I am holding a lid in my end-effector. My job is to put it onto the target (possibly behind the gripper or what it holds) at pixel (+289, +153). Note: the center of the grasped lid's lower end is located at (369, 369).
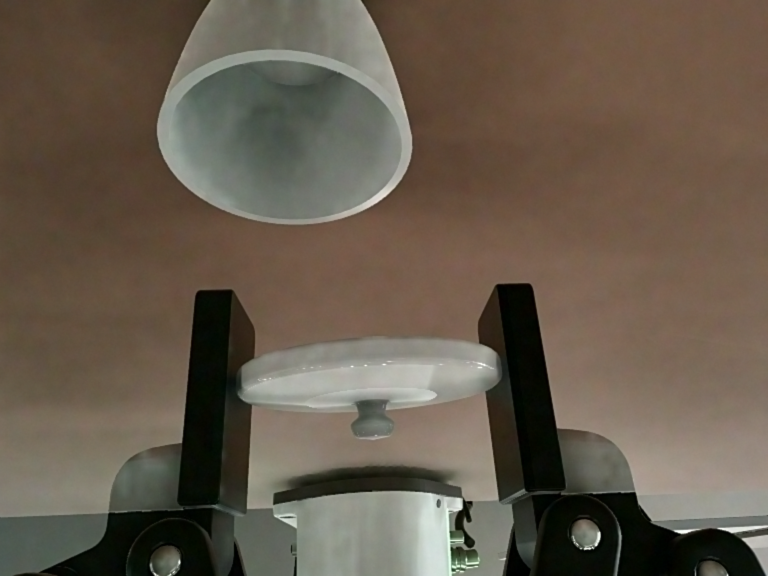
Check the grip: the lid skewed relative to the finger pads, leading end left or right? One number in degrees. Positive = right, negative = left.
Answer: -1
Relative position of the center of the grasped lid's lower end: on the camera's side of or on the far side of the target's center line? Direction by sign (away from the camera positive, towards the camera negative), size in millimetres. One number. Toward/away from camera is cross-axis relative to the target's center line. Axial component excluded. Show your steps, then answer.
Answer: Leading end at (369, 369), target at (289, 153)
Gap along the axis ≈ 28.9 mm
Pushed straight on, it lands at (363, 246)
Its miss has a component of 91.7 px away from the camera
Scale that way ≈ 3.05 px/mm
Offset = 91.7 / 3.05 = 30.1 mm
Answer: 30.1
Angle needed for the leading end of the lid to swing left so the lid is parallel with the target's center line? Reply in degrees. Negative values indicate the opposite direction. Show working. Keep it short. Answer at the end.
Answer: Leading end at (369, 369)
10 mm back along its center line: (372, 420)
If it were straight, that would be at (371, 419)
The difference has a component of 1.0 px right
At about 5.22 px/mm, that's 1.0 / 5.22 = 0.2 mm
Its back end leans asin(0.2 / 10) = 1° that way, so its leading end points left
Answer: -1
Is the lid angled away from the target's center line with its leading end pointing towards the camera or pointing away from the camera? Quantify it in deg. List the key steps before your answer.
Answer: If it were straight, the lid would be seen about 70° from end-on
It's seen about 78° from end-on
Its back end leans 78 - 70 = 8° away from the camera, so its leading end points towards the camera
Answer: Towards, 8°
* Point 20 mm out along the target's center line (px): (286, 251)
